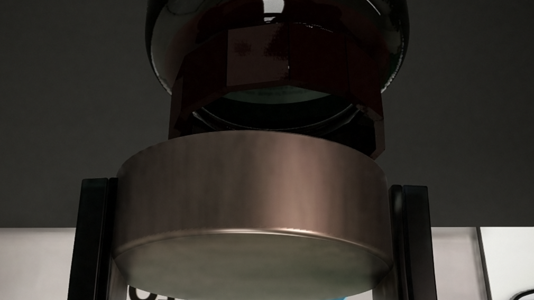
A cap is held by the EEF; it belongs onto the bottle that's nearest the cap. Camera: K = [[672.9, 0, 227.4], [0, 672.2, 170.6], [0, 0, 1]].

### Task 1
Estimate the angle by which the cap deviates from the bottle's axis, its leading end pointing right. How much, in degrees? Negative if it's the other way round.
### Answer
0
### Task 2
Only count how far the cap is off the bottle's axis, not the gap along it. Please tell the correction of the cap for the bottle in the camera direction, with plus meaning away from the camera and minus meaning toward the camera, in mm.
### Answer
+7 mm
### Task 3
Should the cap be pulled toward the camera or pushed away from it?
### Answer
pushed
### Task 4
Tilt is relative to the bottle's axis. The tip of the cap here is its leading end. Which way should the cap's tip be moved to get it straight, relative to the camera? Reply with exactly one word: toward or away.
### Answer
away
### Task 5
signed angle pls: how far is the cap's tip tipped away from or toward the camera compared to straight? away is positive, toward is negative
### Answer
-6°
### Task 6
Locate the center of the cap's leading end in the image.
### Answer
(250, 189)
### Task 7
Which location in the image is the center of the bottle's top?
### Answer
(277, 145)
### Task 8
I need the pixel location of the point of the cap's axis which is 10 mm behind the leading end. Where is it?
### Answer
(249, 236)
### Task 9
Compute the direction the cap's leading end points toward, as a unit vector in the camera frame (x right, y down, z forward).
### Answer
[0.02, -0.92, 0.39]
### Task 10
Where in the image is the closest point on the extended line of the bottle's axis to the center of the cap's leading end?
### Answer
(277, 204)
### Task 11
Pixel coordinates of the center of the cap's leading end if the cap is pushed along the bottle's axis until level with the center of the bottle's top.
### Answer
(250, 129)
